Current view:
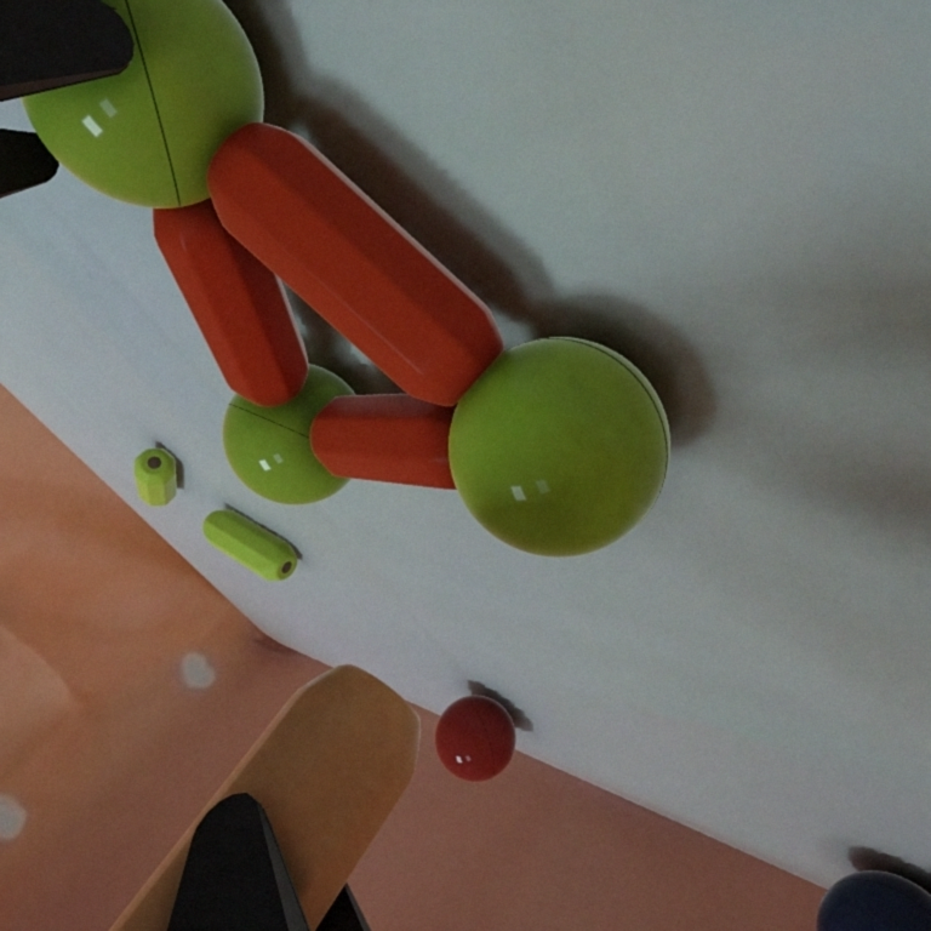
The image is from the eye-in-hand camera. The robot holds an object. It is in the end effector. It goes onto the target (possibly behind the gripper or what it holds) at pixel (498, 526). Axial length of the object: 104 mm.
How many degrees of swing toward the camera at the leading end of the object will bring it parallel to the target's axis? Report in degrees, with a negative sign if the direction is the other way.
1
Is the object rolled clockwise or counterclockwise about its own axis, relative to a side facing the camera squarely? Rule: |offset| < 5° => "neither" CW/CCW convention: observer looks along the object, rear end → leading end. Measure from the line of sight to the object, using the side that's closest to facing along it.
Clockwise
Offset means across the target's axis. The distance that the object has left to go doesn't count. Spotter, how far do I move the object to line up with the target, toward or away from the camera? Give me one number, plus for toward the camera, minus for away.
+1.6 mm
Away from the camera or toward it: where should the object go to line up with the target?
Toward it
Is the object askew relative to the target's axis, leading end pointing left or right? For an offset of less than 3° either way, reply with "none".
none
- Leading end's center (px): [488, 542]
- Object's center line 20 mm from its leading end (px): [411, 652]
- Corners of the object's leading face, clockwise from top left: [413, 513], [463, 477], [575, 575], [509, 596]
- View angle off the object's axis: 65°
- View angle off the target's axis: 65°
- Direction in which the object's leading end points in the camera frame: [0.54, -0.69, 0.48]
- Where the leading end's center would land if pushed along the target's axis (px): [497, 531]
